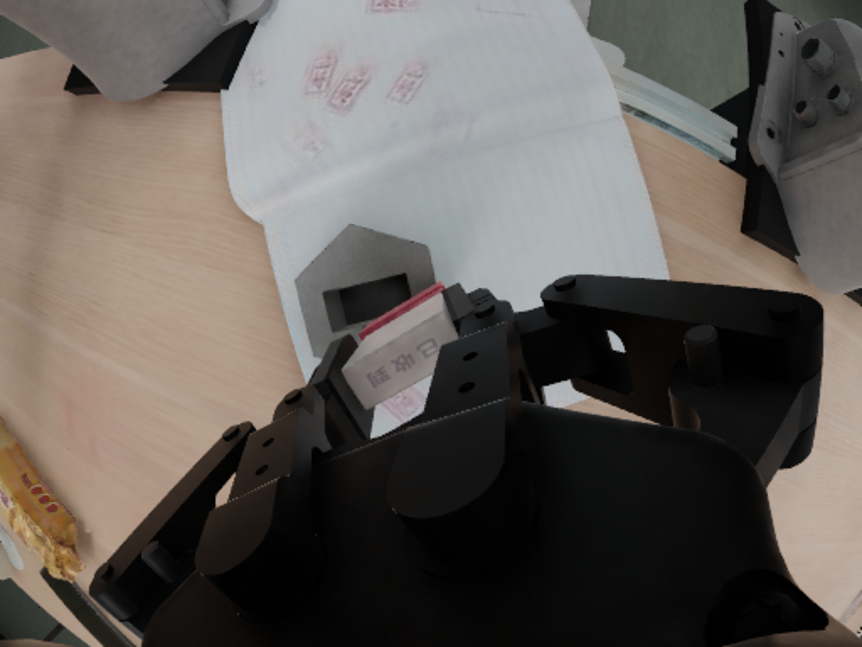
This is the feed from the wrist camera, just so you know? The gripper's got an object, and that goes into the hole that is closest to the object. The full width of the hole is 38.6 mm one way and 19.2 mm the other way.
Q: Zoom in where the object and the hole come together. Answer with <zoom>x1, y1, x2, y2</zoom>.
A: <zoom>310, 150, 610, 450</zoom>
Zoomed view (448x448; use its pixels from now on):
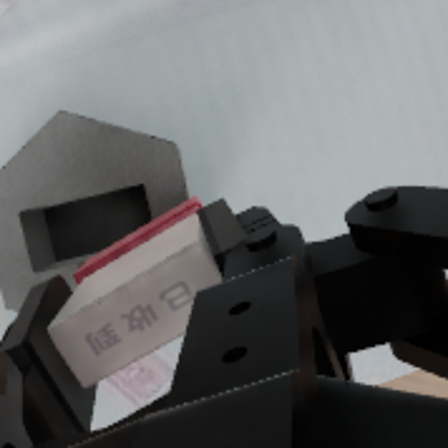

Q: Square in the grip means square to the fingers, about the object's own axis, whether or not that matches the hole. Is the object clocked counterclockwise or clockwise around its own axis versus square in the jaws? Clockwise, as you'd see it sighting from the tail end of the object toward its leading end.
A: Counterclockwise

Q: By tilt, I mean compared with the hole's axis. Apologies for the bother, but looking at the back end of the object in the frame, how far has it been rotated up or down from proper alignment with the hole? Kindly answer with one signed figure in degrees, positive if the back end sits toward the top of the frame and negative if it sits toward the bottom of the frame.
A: -4°

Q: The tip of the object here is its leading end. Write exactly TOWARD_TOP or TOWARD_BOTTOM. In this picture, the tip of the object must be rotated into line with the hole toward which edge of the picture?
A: TOWARD_BOTTOM

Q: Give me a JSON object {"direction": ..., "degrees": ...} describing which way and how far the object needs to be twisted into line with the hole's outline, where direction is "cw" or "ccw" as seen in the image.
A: {"direction": "cw", "degrees": 18}

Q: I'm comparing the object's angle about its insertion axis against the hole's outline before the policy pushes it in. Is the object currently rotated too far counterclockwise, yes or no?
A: Yes.

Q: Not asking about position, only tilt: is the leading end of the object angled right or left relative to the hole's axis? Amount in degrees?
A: Left, 1°

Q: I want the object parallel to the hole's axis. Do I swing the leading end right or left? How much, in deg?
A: Right, 1°

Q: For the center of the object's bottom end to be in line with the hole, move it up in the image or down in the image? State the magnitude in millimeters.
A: Up, 7.8 mm

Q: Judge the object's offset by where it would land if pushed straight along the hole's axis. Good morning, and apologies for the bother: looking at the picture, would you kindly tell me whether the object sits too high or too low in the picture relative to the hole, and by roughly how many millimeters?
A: Too low, by 7.8 mm

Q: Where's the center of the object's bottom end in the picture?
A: (156, 255)

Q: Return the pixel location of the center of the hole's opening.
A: (86, 227)

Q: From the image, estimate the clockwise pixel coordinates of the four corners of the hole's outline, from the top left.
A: (18, 211), (143, 180), (158, 244), (33, 274)

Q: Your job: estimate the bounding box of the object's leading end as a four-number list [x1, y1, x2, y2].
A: [85, 194, 229, 313]

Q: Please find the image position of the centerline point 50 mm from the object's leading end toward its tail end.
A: (145, 298)

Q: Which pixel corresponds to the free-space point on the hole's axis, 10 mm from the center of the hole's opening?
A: (80, 230)

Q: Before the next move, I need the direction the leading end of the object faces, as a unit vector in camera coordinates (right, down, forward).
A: [0.01, -0.19, 0.98]

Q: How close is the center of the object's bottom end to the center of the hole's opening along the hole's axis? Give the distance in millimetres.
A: Hard to tell from nearly end-on: about 0 to 15 mm. A look from the side would settle it.

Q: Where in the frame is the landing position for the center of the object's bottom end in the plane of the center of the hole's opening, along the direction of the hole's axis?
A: (156, 254)

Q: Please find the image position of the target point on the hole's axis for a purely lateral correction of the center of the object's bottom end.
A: (85, 228)

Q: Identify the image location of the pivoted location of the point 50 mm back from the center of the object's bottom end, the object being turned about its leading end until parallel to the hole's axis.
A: (139, 281)
